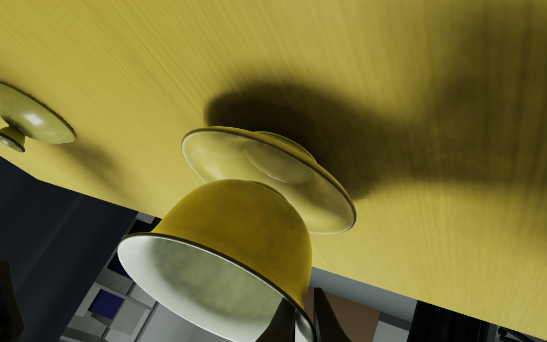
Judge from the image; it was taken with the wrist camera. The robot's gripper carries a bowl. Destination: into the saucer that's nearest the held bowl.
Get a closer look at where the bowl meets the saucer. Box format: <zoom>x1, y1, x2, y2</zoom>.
<zoom>130, 72, 400, 342</zoom>
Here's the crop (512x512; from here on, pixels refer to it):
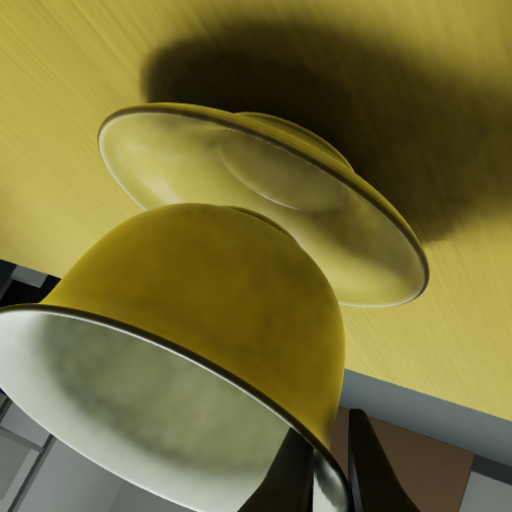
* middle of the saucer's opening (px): x=255, y=222
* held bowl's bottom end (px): x=248, y=247
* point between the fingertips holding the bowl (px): x=331, y=427
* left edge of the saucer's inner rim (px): x=102, y=147
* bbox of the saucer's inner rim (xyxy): [103, 115, 418, 304]
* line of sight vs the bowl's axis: 57°
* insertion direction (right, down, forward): [0.40, -0.82, 0.40]
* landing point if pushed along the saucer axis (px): x=257, y=229
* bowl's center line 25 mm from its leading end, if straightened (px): x=208, y=330
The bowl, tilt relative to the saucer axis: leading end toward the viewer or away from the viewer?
away
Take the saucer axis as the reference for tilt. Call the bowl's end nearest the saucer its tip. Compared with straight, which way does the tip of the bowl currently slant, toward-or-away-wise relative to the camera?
Away from the camera
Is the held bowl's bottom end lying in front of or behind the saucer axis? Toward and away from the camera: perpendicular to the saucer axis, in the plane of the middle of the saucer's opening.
behind
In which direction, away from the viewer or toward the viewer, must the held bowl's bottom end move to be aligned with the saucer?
toward
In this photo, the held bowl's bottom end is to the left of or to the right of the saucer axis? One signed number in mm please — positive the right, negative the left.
1
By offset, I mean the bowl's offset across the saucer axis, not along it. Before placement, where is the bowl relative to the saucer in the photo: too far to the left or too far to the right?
It's too far to the right.
